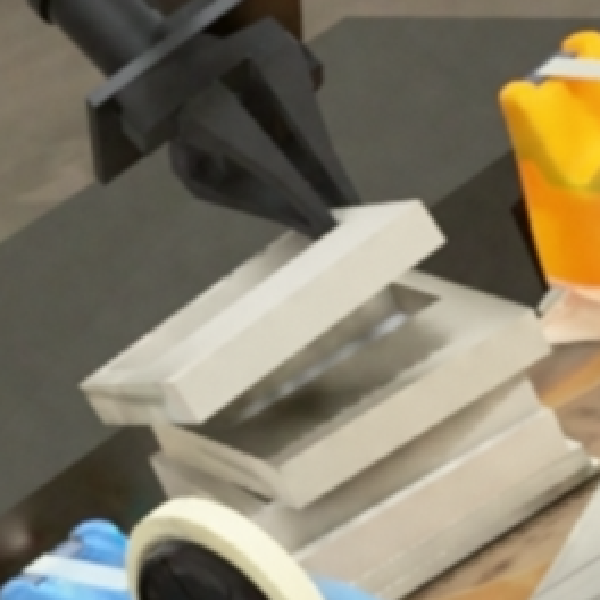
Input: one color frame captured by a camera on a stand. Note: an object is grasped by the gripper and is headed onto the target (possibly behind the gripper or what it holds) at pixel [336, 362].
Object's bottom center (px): (272, 334)
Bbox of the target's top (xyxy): [144, 262, 534, 467]
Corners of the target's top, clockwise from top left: (144, 414), (392, 262), (534, 308), (277, 467)
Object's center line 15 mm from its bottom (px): (251, 302)
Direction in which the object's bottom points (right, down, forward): [0.54, 0.81, 0.21]
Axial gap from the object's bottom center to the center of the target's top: 23 mm
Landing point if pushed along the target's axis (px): (297, 386)
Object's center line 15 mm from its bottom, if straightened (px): (257, 300)
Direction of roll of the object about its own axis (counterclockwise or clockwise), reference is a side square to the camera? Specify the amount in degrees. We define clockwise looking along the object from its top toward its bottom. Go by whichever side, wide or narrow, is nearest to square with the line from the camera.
Counterclockwise, 16°
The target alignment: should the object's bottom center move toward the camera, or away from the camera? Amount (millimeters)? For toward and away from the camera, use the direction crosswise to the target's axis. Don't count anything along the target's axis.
Hard to tell from this view: somewhere between 3 mm away and 14 mm away. A closer look or another angle would help.
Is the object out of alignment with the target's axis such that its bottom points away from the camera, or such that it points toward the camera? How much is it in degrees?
Toward, 10°
